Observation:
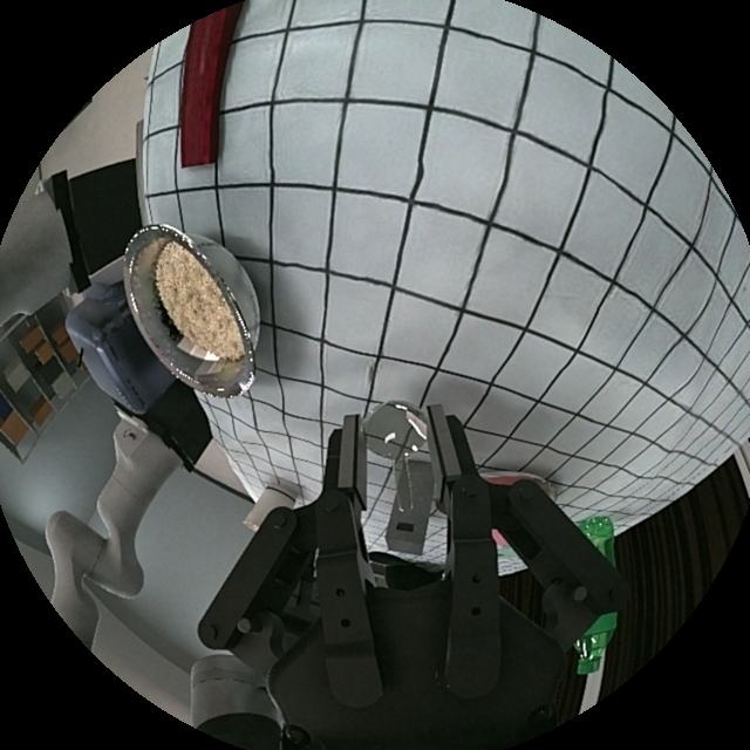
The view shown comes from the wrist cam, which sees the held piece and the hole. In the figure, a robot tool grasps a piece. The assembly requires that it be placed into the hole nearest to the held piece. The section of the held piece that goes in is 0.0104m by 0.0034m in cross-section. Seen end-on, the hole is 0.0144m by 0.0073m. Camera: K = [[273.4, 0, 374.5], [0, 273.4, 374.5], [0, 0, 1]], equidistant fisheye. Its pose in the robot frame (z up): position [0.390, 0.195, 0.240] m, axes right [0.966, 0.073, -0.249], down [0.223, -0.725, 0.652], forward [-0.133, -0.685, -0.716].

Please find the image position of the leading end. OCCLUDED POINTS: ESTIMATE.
(406, 509)
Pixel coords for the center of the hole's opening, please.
(405, 526)
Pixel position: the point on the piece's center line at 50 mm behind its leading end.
(402, 483)
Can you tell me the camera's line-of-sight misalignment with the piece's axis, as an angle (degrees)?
20°
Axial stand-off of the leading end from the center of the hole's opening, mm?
Can't tell exactly at this size: about 1 to 25 mm. A closer look would help.
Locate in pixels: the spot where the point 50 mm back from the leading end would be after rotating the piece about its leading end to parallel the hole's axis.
(404, 482)
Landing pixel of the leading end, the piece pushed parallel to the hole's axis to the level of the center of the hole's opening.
(406, 516)
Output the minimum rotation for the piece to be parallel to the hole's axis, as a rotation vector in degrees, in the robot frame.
[-1, 0, -1]
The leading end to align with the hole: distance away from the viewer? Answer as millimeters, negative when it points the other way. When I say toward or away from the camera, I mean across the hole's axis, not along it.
-9.8
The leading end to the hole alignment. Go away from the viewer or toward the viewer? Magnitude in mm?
Toward, 9.8 mm
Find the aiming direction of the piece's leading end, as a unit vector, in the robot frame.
[0.21, -0.98, -0.02]
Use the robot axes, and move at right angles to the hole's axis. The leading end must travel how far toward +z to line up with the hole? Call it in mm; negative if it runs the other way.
9.9
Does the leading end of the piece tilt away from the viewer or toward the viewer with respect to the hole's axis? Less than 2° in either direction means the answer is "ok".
ok
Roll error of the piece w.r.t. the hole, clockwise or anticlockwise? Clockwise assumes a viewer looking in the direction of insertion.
Anticlockwise
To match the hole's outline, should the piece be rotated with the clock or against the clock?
with
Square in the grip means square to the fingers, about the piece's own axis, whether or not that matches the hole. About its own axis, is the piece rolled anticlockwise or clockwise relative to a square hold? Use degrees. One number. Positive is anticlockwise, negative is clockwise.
2
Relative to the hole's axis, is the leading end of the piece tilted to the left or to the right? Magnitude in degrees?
Right, 1°
